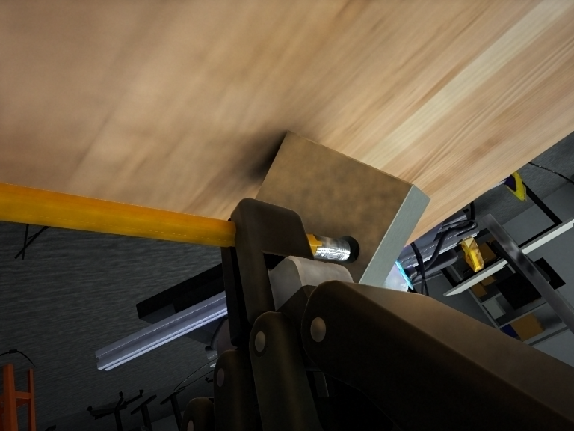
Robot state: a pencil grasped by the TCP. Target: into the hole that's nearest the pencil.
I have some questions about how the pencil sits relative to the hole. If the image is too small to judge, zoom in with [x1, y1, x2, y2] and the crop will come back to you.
[280, 190, 380, 290]
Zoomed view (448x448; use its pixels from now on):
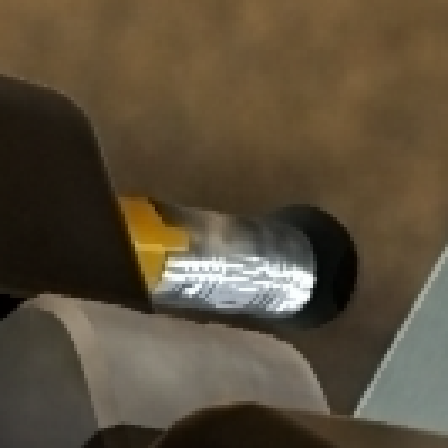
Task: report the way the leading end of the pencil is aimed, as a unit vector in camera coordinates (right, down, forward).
[0.80, 0.16, 0.58]
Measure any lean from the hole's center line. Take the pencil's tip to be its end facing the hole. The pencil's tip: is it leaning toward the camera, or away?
toward
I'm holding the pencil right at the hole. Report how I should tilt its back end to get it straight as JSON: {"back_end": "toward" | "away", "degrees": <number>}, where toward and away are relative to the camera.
{"back_end": "toward", "degrees": 19}
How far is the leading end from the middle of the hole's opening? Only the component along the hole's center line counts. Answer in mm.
3.5 mm
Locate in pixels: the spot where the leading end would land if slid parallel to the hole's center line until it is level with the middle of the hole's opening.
(301, 275)
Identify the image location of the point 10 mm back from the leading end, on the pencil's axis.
(190, 258)
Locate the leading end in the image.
(282, 271)
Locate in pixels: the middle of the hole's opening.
(296, 267)
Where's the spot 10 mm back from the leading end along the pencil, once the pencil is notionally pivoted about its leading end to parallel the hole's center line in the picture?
(224, 261)
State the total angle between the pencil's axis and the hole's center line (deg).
19
